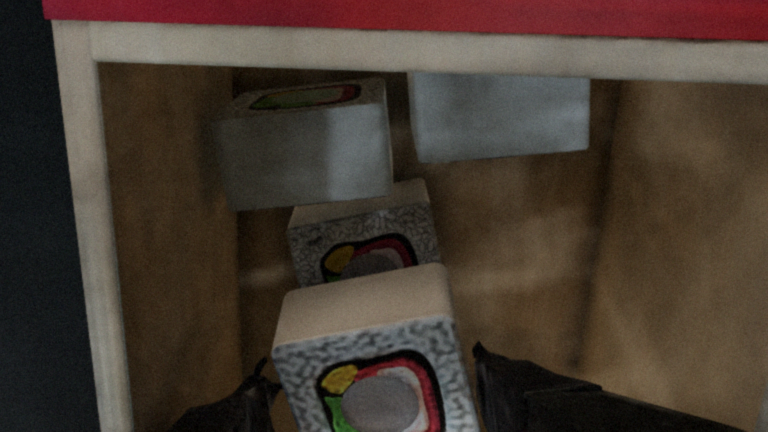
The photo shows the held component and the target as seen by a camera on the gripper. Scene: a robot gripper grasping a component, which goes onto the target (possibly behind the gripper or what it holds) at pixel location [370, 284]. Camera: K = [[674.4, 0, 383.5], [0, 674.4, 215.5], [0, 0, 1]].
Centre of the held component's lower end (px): (381, 338)
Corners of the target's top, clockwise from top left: (281, 233), (428, 202), (455, 332), (318, 359)
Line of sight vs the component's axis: 38°
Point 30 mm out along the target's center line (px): (370, 345)
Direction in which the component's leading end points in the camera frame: [0.00, -0.47, 0.88]
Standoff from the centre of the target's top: 16.1 mm
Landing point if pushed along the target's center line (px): (380, 306)
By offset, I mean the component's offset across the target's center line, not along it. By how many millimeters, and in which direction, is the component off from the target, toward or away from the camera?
6.5 mm away from the camera
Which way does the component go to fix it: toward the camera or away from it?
Toward the camera, 6.5 mm.
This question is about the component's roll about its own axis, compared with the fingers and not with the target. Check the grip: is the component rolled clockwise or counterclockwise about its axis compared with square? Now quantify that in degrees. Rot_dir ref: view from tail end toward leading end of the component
10° counterclockwise
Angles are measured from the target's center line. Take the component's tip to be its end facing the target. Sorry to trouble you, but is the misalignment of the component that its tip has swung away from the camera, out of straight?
No
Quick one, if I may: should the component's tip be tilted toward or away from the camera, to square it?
Away
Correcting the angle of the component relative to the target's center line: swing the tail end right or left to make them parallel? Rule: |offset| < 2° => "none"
none
